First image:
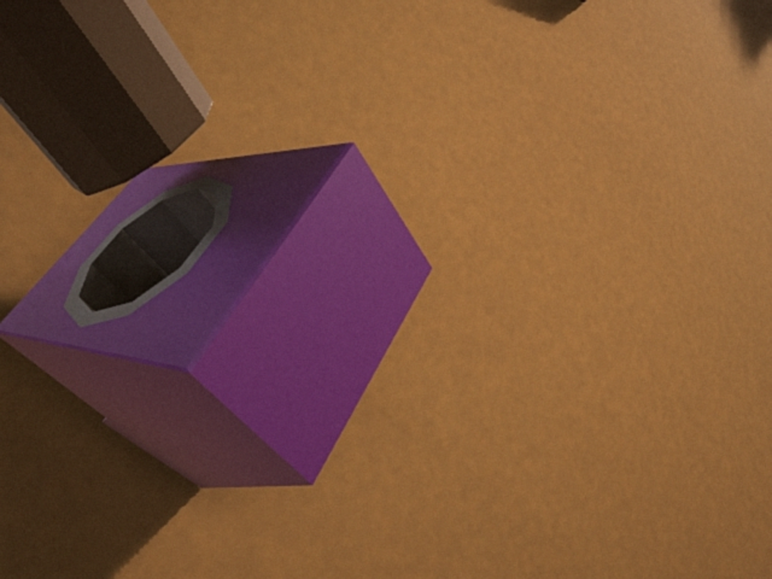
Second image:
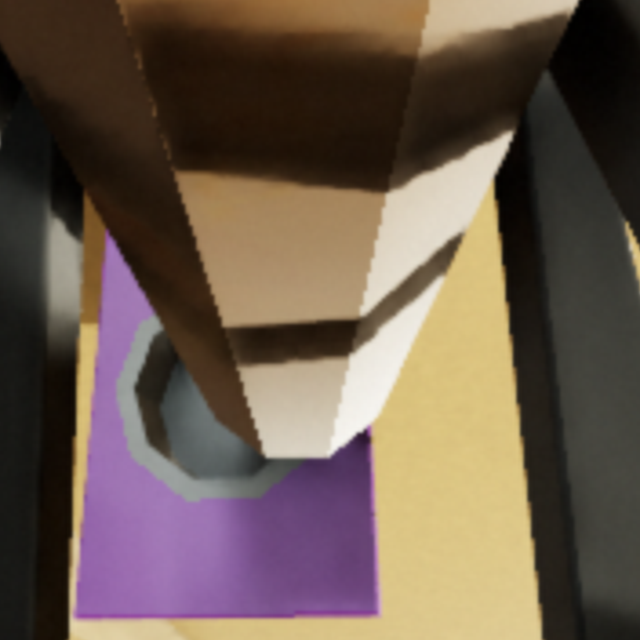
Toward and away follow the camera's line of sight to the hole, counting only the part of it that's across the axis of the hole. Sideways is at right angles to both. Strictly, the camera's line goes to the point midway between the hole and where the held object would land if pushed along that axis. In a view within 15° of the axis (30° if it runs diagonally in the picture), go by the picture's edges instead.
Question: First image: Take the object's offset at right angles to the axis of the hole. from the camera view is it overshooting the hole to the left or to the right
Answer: to the right
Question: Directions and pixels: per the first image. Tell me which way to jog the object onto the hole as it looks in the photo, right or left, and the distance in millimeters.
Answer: Left, 14.2 millimeters
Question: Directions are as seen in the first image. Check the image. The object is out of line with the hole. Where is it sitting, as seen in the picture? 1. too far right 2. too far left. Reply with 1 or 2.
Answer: 1
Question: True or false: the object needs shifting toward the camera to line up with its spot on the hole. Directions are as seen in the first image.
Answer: True
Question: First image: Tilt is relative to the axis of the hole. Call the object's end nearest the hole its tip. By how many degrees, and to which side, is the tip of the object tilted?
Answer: 4° to the left
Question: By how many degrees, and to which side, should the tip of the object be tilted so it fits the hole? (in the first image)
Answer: 4° to the right
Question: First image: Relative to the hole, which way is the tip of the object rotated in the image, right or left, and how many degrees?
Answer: Left, 4 degrees
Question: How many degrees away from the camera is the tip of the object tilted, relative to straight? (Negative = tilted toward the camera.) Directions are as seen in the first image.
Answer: -3°
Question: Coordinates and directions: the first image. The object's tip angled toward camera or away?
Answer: toward
